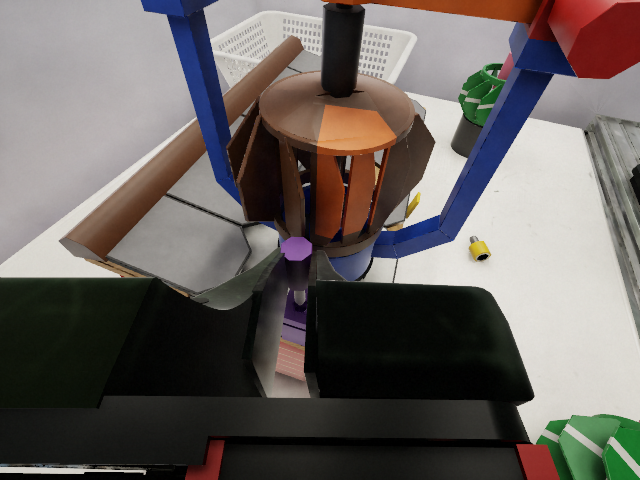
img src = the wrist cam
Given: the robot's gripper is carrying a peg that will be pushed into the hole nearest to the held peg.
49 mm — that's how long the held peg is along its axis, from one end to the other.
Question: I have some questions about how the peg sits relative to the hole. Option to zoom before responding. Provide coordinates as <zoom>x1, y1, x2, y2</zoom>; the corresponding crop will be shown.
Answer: <zoom>250, 240, 350, 340</zoom>
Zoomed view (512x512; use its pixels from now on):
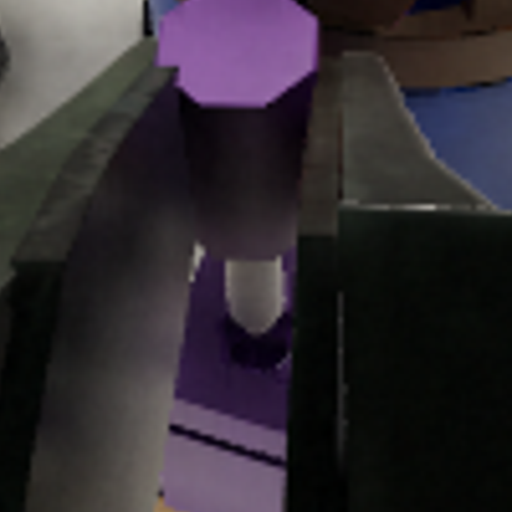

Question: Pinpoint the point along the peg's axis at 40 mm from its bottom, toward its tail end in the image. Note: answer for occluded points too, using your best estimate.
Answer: [241, 104]

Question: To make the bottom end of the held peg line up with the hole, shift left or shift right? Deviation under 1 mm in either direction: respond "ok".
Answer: ok

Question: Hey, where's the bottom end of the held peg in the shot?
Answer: [257, 322]

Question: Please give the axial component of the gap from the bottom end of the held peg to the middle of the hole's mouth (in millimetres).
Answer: 3.3 mm

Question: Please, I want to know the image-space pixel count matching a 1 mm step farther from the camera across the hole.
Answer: 8.1

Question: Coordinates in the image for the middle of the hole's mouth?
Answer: [259, 336]

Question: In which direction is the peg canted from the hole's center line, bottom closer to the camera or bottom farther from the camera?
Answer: Closer

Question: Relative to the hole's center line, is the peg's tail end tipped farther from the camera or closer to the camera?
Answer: Farther

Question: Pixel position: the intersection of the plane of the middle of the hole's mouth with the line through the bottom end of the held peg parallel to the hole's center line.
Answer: [258, 335]
